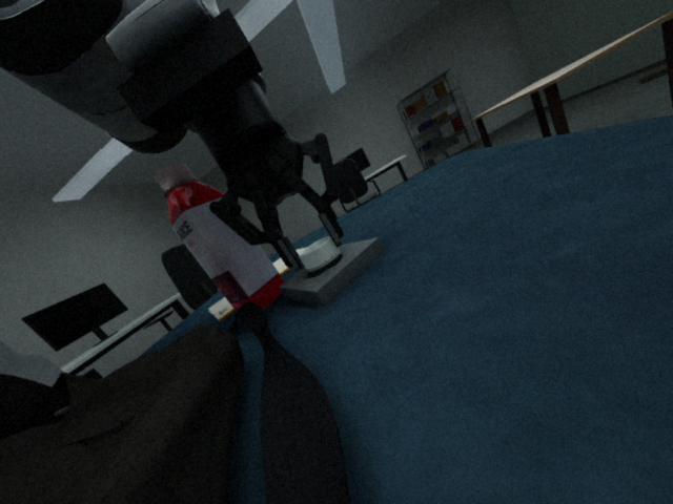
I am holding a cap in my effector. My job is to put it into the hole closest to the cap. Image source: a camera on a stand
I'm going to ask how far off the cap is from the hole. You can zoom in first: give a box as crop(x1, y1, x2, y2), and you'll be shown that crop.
crop(270, 210, 380, 320)
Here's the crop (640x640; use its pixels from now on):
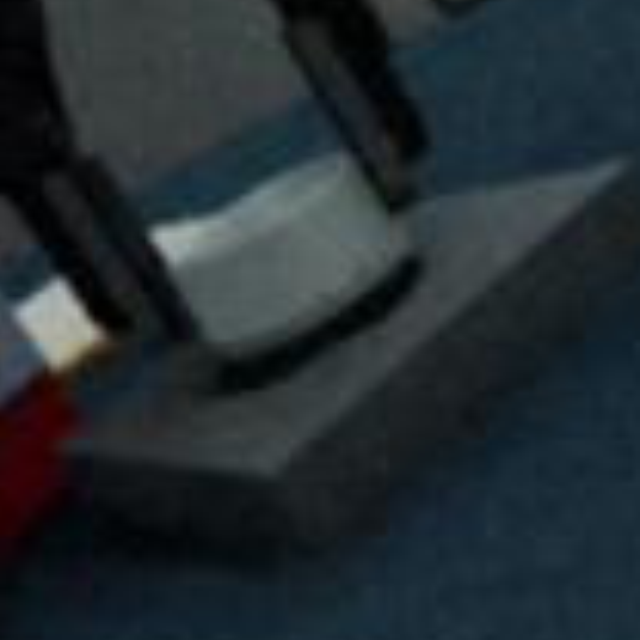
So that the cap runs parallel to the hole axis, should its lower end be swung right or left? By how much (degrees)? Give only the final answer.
left, 1°
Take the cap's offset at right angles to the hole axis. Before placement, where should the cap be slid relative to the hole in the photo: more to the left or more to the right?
It should be slid more to the left.
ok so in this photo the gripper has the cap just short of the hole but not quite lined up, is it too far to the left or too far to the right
too far to the right
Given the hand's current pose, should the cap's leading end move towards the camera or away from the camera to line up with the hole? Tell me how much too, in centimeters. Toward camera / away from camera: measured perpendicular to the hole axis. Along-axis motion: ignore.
Can't tell exactly from this view: somewhere between 1.8 cm towards and 0.0 cm. I'd look again from closer, or from another side.
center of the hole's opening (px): (318, 322)
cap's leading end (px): (314, 295)
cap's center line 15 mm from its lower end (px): (270, 227)
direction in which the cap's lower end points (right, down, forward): [0.51, 0.83, 0.23]
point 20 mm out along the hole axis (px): (259, 229)
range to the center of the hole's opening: 24.0 cm
